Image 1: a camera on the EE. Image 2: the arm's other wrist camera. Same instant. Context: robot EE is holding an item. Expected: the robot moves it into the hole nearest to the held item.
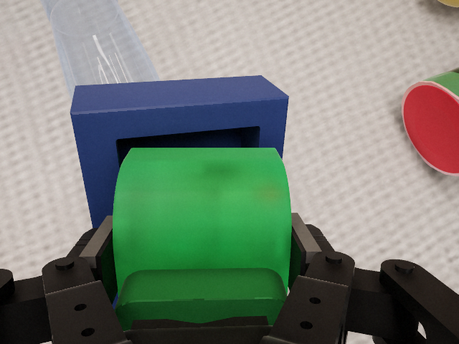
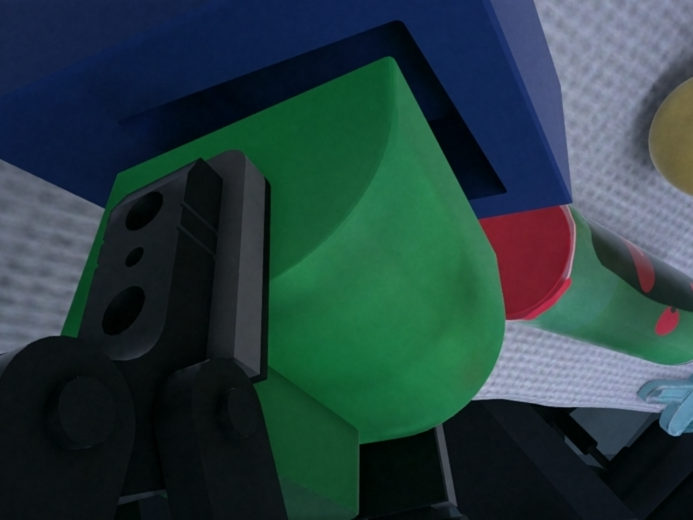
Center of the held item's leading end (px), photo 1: [204, 213]
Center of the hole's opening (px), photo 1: [193, 193]
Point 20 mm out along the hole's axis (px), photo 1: [202, 218]
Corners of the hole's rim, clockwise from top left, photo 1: [115, 139], [260, 125], [252, 235], [131, 256]
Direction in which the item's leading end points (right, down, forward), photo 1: [-0.05, -0.36, 0.93]
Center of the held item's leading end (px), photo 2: [321, 219]
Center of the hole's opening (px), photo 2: [328, 160]
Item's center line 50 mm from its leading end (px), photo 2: [307, 443]
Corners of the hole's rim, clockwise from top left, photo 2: [115, 121], [400, 18], [508, 192], [291, 233]
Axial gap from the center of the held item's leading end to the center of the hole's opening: 1.30 cm
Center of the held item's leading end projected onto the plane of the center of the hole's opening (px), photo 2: [324, 167]
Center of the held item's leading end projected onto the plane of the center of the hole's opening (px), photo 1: [198, 197]
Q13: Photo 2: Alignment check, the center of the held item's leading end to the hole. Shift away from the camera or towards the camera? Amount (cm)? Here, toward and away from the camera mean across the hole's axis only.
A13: Towards, 0.36 cm
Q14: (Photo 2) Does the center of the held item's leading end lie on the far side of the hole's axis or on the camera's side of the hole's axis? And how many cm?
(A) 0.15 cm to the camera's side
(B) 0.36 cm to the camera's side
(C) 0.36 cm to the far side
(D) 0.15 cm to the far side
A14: C
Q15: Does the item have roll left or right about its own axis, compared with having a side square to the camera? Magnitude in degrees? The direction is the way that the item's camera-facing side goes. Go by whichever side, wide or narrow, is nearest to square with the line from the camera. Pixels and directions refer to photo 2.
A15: Left, 32 degrees
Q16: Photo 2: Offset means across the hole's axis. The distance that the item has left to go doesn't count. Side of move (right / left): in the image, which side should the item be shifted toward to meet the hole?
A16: Right
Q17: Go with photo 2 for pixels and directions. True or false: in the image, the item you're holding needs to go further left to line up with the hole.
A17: False
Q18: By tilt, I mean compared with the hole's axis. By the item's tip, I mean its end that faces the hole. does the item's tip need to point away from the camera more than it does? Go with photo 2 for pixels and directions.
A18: no
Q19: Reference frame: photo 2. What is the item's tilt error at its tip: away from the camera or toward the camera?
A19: The tip is off by 16° away from the camera.
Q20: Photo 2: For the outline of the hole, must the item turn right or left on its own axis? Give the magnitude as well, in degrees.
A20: Left, 1 degree
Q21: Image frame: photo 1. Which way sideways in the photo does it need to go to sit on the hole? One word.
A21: left
